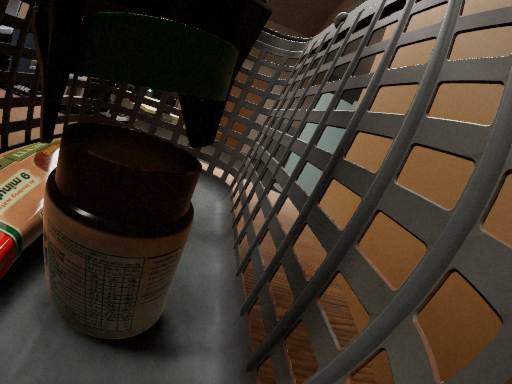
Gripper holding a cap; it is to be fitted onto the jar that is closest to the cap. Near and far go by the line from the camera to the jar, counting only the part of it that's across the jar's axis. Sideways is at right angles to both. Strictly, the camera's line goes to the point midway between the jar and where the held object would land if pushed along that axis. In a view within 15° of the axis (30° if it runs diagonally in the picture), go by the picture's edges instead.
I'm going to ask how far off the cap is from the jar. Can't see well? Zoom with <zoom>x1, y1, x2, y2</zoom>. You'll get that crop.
<zoom>0, 0, 310, 310</zoom>
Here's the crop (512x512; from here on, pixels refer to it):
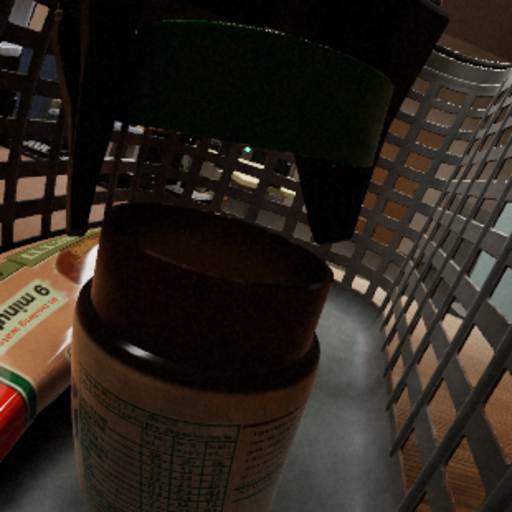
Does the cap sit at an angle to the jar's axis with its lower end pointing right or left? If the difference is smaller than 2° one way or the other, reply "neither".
right
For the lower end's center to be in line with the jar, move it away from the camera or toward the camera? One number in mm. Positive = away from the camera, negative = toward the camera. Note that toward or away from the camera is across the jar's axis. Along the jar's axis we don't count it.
-5.9
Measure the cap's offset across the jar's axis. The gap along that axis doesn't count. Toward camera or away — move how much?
5.9 mm toward the camera.
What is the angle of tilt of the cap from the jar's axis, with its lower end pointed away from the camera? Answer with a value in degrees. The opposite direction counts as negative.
3
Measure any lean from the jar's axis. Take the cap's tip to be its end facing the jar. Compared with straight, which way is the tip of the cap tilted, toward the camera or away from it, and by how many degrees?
Away from the camera, 3°
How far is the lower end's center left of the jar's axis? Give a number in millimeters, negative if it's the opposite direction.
2.9
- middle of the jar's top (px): [221, 237]
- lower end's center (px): [243, 137]
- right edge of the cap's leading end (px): [366, 164]
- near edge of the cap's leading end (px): [238, 144]
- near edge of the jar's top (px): [213, 276]
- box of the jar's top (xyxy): [104, 201, 334, 289]
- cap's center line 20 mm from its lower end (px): [265, 59]
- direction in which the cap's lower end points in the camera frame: [-0.30, 0.89, 0.35]
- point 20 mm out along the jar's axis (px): [248, 157]
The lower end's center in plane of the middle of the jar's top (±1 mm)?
no
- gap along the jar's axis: 24.3 mm
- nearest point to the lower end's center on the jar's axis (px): [254, 140]
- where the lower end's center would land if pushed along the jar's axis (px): [212, 229]
